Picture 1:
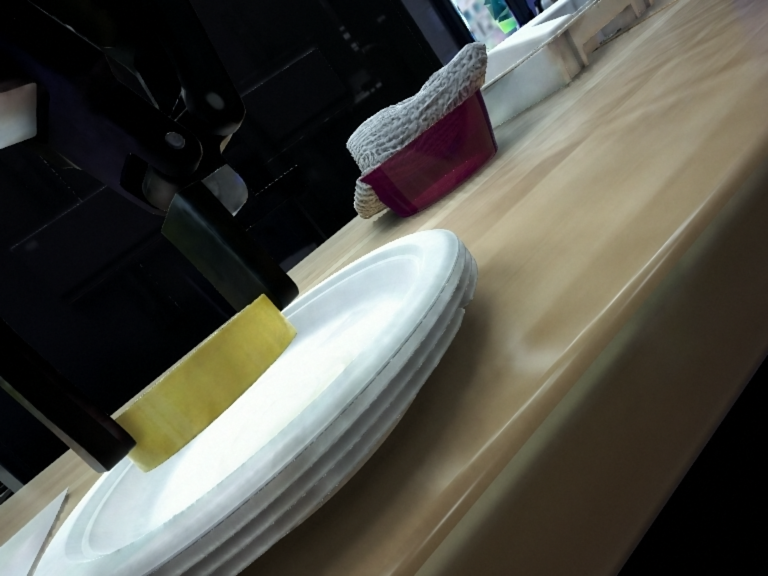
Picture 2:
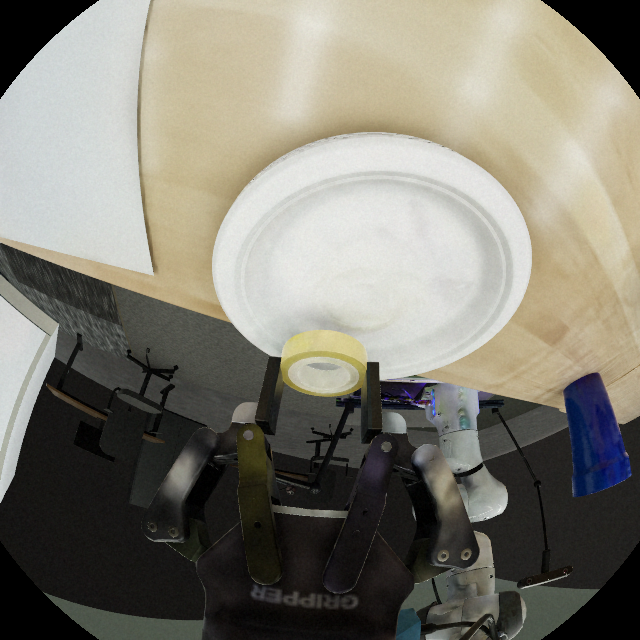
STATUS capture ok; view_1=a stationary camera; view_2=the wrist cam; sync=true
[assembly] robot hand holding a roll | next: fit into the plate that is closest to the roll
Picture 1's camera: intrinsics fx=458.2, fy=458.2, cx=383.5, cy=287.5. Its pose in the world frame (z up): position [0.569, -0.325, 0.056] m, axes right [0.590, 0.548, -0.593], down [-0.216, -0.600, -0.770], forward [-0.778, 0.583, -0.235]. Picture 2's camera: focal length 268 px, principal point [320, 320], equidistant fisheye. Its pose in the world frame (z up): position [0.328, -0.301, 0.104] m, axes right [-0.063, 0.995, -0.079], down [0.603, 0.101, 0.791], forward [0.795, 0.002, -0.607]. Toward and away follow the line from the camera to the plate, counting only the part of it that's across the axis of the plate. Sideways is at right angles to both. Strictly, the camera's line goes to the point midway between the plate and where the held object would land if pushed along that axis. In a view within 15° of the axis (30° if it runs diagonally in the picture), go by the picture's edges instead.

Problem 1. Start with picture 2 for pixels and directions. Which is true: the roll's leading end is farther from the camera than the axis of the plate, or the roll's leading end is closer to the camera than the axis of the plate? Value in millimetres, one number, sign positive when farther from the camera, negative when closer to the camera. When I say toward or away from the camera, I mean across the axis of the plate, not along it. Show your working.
Picture 2: leading end at [324, 356], plate at [378, 310]
Picture 1: leading end at [225, 394], plate at [259, 367]
Let g be the gap along the axis, d the offset away from picture 2's camera, and s the offset to the right in picture 2
s ≈ -26.5 mm
In picture 2 it looks 22.7 mm out along the axis: 0.77 g + 0.63 d + 0.09 s = 22.7
In picture 1 it looks 0.3 mm out along the axis: 0.98 g - 0.18 d + 0.09 s = 0.3
Solving: g = 8.2 mm, d = 29.8 mm
Answer: 29.8
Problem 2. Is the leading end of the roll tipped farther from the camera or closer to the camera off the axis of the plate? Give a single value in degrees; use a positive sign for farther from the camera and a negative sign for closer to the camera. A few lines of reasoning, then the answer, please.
If it were straight, the roll would be seen about 60° from end-on
It's seen about 55° from end-on
Its rear end leans 60 - 55 = 5° closer to the camera, so its leading end points farther from the camera
Answer: 5
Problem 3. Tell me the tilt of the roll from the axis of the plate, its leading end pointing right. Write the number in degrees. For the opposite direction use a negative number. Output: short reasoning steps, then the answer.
Leading end at [324, 356]
10 mm back along its center line: [323, 372]
If it were straight, that would be at [323, 373]
The difference has a component of 0.4 px right
At about 1.91 px/mm, that's 0.4 / 1.91 = 0.2 mm
Its rear end leans asin(0.2 / 10) = 1° that way, so its leading end points left
Answer: -1
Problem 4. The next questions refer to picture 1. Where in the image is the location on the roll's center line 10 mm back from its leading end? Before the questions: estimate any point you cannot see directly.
[196, 365]
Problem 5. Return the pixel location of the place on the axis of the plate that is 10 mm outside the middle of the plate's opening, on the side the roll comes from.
[239, 344]
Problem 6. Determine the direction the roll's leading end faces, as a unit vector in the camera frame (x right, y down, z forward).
[0.64, 0.75, 0.16]
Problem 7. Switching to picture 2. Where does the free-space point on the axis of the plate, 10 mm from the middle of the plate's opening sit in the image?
[379, 328]
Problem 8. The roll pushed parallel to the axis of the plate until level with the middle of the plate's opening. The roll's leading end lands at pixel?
[325, 344]
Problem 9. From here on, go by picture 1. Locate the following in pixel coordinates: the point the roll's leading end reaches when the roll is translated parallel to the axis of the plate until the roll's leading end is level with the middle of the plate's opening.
[247, 418]
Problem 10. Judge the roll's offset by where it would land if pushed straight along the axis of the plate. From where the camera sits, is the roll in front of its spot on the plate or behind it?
in front
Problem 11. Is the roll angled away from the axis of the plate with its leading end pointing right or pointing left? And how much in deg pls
Right, 1°
